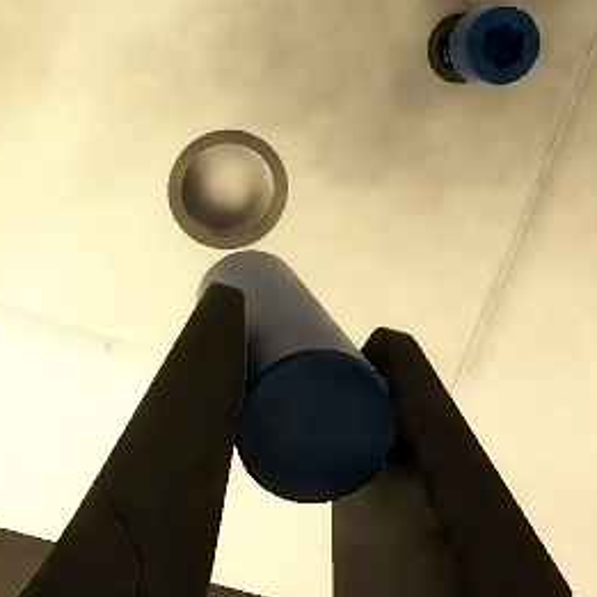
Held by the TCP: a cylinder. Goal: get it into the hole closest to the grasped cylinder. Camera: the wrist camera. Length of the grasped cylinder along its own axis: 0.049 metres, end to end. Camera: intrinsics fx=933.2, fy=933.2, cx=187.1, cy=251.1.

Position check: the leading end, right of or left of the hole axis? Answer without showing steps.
left

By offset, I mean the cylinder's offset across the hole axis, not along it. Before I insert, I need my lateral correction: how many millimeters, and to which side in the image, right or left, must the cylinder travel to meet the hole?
1.2 mm, right

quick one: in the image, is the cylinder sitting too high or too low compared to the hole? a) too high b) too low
b

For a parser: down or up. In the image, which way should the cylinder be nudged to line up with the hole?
up

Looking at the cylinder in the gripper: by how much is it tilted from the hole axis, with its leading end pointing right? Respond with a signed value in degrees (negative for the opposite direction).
1

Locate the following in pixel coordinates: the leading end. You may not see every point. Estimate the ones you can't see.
(249, 302)

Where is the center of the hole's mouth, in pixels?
(228, 190)

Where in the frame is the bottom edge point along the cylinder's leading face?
(248, 354)

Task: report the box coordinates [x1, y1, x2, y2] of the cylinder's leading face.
[195, 249, 302, 354]

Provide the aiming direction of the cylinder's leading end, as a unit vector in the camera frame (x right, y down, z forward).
[-0.07, -0.20, 0.98]

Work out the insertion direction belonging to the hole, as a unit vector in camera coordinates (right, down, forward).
[-0.08, -0.21, 0.97]

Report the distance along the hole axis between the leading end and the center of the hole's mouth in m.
Hard to tell when looking along the axis: probably 0.0270 to 0.0450 m. A side view would help.

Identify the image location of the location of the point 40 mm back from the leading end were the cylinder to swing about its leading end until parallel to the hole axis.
(304, 399)
